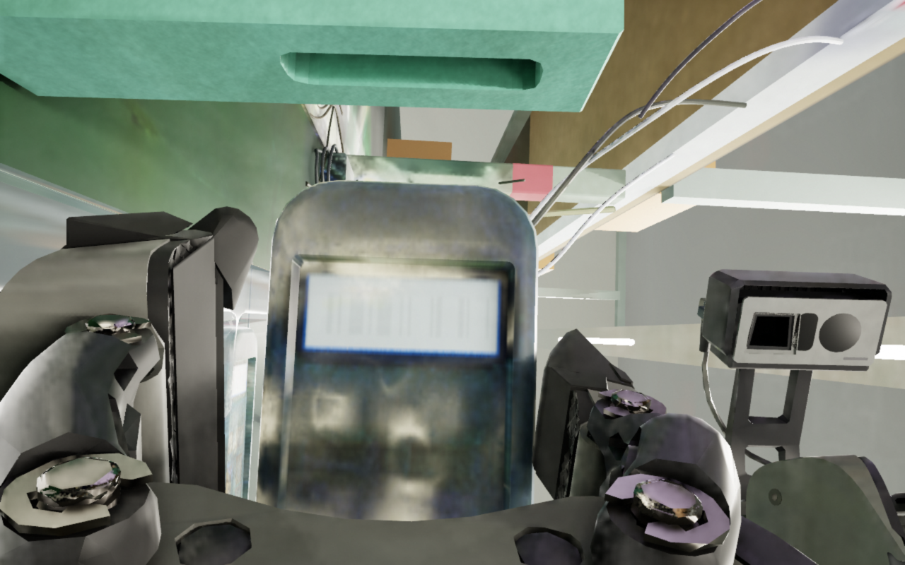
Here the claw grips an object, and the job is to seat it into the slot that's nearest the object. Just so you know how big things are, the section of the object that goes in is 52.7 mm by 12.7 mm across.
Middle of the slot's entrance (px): (412, 72)
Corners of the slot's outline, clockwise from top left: (273, 51), (546, 59), (537, 91), (293, 84)
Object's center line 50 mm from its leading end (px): (398, 432)
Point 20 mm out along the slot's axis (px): (408, 162)
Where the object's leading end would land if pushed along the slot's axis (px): (413, 65)
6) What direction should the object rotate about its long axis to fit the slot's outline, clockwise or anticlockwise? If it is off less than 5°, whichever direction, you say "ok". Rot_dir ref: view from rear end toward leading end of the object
ok
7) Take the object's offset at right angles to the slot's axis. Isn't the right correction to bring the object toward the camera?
No
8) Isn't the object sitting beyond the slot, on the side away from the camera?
No
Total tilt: 0°
